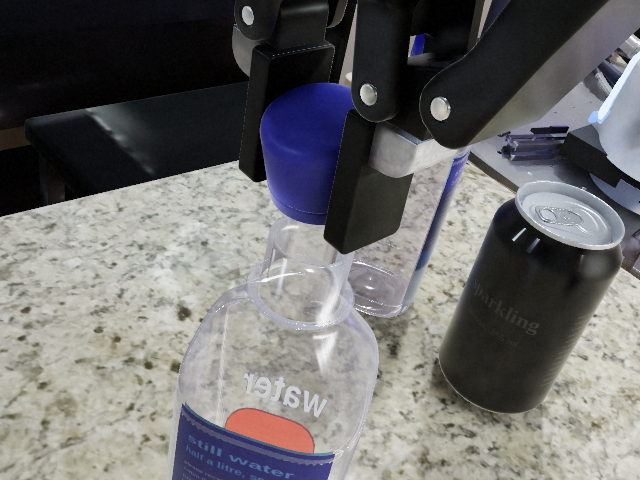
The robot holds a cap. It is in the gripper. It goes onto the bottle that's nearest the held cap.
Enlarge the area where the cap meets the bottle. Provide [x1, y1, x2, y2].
[170, 60, 440, 330]
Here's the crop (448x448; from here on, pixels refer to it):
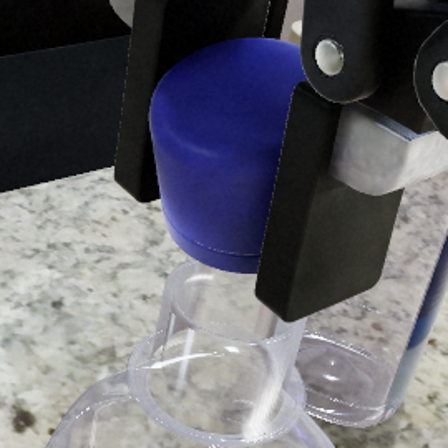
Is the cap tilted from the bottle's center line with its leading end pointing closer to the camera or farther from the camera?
Farther
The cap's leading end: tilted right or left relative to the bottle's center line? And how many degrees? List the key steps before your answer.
Leading end at (257, 204)
20 mm back along its center line: (248, 110)
If it were straight, that would be at (283, 95)
The difference has a component of 30.1 px left
At about 6.64 px/mm, that's 30.1 / 6.64 = 4.5 mm
Its top leans asin(4.5 / 20) = 13° that way, so its leading end points right
=> 13 degrees right
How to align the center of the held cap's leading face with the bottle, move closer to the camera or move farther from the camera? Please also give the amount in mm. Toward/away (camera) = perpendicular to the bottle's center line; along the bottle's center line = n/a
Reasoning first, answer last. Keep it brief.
Leading end at (257, 204), bottle at (236, 298)
Gap along the axis ≈ 19.8 mm
Pushed straight on, it lands at (234, 299)
Its miss has a component of 1.6 px closer to the camera
Scale that way ≈ 3.46 px/mm
Offset = 1.6 / 3.46 = 0.5 mm
=> 0.5 mm farther
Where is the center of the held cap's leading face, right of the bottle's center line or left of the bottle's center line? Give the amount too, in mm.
0.3 mm left
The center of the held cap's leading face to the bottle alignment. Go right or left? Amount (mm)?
0.3 mm right
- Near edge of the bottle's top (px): (226, 343)
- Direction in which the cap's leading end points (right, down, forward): [0.07, 0.64, 0.76]
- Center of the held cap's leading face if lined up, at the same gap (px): (259, 203)
